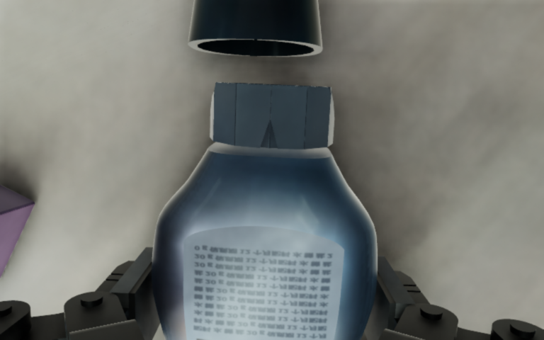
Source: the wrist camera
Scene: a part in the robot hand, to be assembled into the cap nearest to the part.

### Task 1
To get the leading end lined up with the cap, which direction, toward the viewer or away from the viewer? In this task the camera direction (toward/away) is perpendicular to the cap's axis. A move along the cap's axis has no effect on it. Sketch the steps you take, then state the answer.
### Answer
Leading end at (273, 84), cap at (255, 48)
Gap along the axis ≈ 10.7 mm
Pushed straight in, it lands at (274, 45)
Its miss has a component of 4.5 px toward the viewer
Scale that way ≈ 0.49 px/mm
Offset = 4.5 / 0.49 = 9.2 mm
So: away
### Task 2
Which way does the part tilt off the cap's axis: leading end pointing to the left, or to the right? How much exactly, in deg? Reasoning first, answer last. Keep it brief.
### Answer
Leading end at (273, 84)
50 mm back along its center line: (265, 252)
If it were straight, that would be at (268, 255)
The difference has a component of 2.5 px to the left
At about 3.34 px/mm, that's 2.5 / 3.34 = 0.7 mm
Its tail end leans asin(0.7 / 50) = 1° that way, so its leading end points to the right
So: 1 degree right
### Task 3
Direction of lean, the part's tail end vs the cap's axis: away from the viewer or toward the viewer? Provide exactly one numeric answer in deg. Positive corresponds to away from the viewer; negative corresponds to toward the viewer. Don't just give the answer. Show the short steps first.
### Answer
Leading end at (273, 84)
50 mm back along its center line: (265, 252)
If it were straight, that would be at (268, 255)
The difference has a component of 3.0 px away from the viewer
At about 1.06 px/mm, that's 3.0 / 1.06 = 2.8 mm
Its tail end leans asin(2.8 / 50) = 3° that way, so its leading end points toward the viewer
So: 3
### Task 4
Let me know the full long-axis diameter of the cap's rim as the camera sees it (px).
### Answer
117
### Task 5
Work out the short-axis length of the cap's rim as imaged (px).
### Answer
16
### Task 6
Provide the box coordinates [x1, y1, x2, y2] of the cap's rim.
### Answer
[197, 39, 314, 56]
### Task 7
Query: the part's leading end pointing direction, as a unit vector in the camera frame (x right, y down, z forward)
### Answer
[0.05, -0.98, -0.19]
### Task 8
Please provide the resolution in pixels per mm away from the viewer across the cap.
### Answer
0.5
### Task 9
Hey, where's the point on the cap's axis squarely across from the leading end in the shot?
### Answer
(254, 85)
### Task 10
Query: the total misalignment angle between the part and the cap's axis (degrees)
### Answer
3
